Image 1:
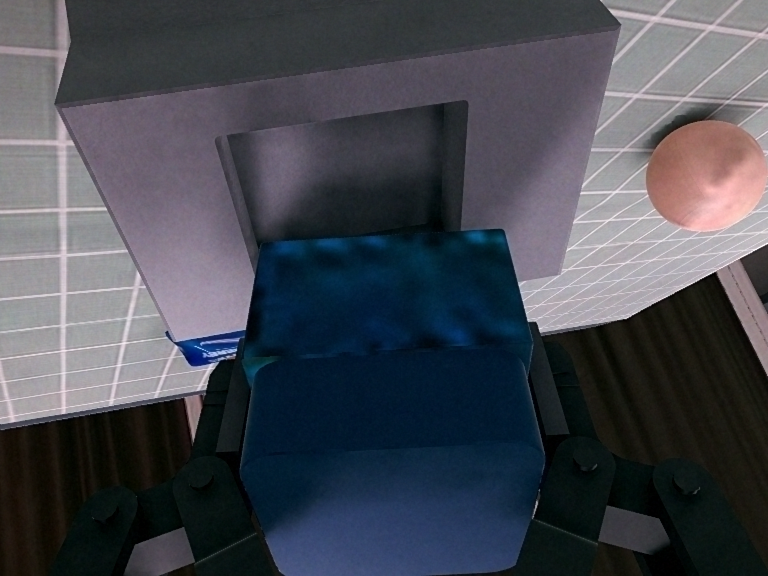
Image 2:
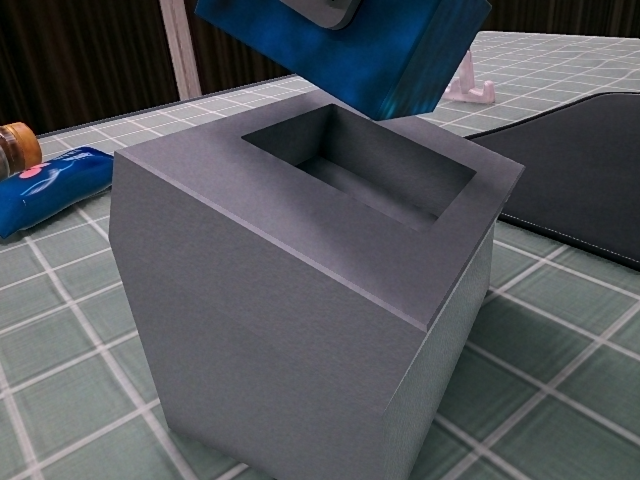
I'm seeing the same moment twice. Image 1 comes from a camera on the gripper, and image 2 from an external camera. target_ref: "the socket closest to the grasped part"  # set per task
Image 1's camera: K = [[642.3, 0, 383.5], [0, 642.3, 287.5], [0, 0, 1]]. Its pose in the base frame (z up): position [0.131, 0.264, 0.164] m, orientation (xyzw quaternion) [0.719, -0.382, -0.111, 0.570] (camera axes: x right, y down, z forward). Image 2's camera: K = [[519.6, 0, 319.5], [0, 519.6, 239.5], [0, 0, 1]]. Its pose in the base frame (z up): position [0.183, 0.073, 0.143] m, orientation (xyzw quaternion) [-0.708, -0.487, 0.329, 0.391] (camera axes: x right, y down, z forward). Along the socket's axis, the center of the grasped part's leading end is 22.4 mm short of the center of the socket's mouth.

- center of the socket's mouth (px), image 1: (353, 213)
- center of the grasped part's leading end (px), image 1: (387, 318)
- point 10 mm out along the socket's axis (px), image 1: (359, 237)
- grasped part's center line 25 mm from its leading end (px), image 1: (390, 388)
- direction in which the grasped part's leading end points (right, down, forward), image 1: [-0.03, -0.70, 0.72]
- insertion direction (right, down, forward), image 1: [-0.18, -0.74, 0.65]
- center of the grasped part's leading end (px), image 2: (327, 68)
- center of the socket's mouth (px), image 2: (369, 156)
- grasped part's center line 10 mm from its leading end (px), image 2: (340, 38)
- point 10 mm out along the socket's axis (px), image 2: (379, 129)
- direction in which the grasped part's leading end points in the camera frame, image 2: [-0.42, 0.80, 0.43]
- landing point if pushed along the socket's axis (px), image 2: (308, 132)
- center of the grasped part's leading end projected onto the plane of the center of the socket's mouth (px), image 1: (374, 263)

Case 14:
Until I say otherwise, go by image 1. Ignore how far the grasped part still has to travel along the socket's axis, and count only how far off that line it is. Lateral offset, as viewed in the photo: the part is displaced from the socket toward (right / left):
Right

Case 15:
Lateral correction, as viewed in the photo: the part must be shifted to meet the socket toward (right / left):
Left

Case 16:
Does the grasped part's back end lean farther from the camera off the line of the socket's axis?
no

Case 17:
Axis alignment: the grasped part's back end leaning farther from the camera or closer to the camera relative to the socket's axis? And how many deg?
6.1 deg closer

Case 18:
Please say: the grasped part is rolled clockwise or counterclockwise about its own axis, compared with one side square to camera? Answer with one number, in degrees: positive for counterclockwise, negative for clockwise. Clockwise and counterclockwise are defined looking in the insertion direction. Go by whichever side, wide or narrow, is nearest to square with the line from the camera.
1.1

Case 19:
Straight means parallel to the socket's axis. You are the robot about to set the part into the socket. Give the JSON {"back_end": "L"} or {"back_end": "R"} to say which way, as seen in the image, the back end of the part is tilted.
{"back_end": "L"}

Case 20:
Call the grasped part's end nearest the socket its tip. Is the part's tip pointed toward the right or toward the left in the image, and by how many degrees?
Toward the right, 8.2°

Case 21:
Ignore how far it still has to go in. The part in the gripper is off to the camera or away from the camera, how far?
Away from the camera, 22 mm.

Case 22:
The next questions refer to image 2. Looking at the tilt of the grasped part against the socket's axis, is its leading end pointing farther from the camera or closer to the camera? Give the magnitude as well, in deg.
6.4 deg closer

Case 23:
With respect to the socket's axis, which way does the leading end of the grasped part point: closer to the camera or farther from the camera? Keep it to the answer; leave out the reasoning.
closer
